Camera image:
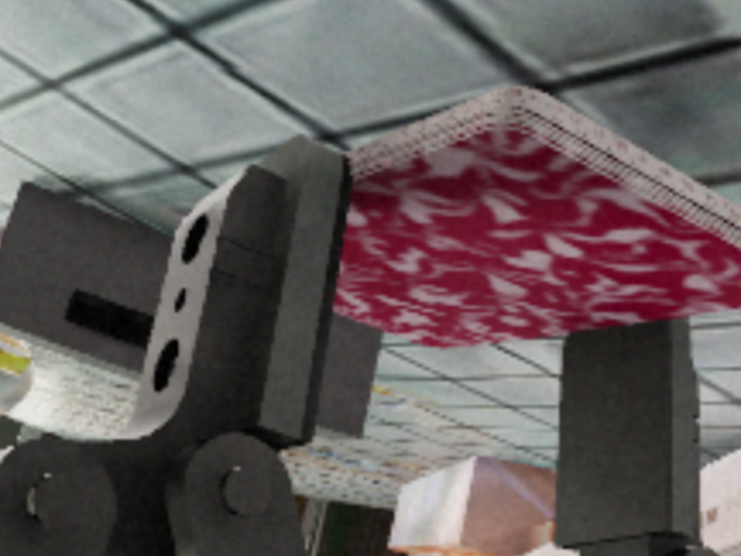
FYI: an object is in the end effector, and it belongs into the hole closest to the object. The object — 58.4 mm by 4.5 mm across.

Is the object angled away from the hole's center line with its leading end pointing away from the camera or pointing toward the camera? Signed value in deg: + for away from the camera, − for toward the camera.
-6

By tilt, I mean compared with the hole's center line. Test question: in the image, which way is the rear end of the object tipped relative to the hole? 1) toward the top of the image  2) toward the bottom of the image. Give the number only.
2
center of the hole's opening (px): (180, 343)
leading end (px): (311, 290)
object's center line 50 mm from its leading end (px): (485, 253)
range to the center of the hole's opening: 26.4 cm
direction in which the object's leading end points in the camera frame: [-0.60, 0.30, 0.74]

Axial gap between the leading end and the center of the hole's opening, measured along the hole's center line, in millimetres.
Unclear at this size: roughly 81 to 109 mm. A closer look would help.
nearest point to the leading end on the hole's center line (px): (294, 282)
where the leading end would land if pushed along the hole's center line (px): (192, 349)
